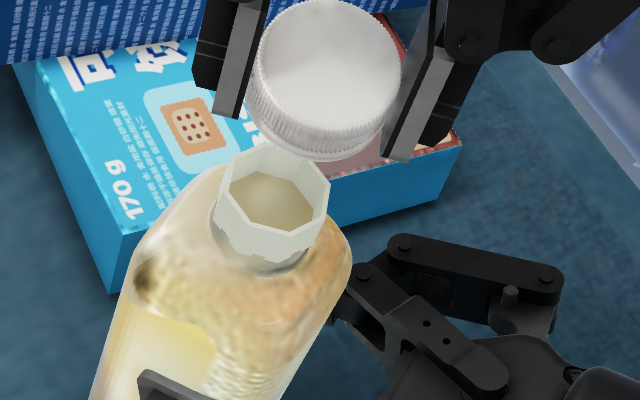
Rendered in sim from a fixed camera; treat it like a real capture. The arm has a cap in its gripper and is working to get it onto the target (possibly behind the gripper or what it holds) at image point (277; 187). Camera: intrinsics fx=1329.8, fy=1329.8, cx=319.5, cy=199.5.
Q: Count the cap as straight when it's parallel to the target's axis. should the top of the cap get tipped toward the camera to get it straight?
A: no
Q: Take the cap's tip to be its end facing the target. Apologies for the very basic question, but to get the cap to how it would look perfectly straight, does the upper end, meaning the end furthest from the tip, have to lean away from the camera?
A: Yes
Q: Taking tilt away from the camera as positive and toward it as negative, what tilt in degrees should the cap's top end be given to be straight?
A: +13.6°
